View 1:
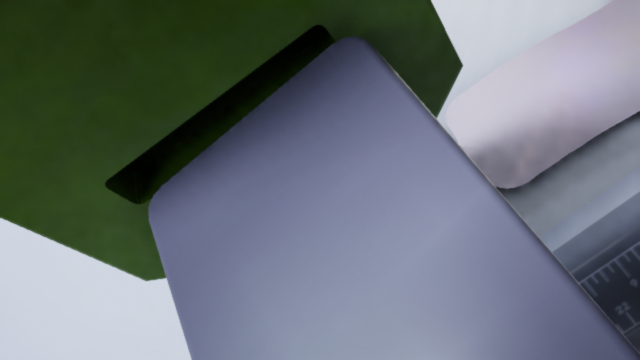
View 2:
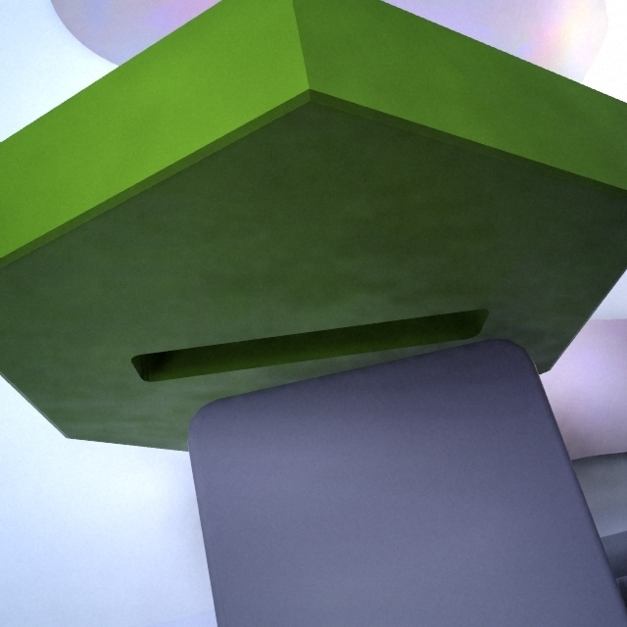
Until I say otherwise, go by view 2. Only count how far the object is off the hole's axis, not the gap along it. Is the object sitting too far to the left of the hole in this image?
No
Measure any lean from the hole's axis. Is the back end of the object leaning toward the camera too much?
No
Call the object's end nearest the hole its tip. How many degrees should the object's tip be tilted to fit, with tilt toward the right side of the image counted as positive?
4°
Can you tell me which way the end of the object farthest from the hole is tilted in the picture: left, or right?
Right
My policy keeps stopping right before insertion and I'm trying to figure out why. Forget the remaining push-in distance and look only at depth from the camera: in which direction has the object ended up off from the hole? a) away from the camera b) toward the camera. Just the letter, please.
a
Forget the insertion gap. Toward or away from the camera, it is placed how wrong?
Too far away from the camera
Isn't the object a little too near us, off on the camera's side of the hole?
No
